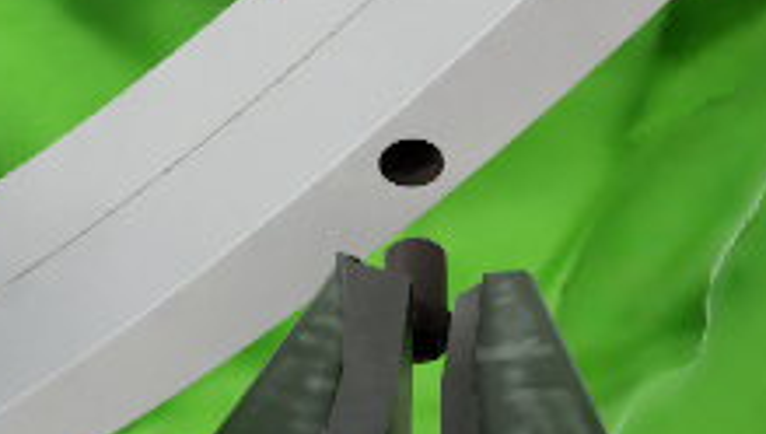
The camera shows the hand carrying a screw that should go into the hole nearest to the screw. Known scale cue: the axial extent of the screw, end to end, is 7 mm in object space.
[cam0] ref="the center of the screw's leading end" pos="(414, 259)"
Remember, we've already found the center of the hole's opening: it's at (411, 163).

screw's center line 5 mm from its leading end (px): (416, 318)
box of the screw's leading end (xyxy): [382, 237, 446, 280]
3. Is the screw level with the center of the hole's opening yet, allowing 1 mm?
no
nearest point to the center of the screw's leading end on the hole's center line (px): (414, 252)
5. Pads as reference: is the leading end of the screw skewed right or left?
left
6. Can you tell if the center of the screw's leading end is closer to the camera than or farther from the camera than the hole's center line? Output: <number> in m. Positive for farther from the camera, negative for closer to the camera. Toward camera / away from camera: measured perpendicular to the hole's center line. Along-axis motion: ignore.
0.0006
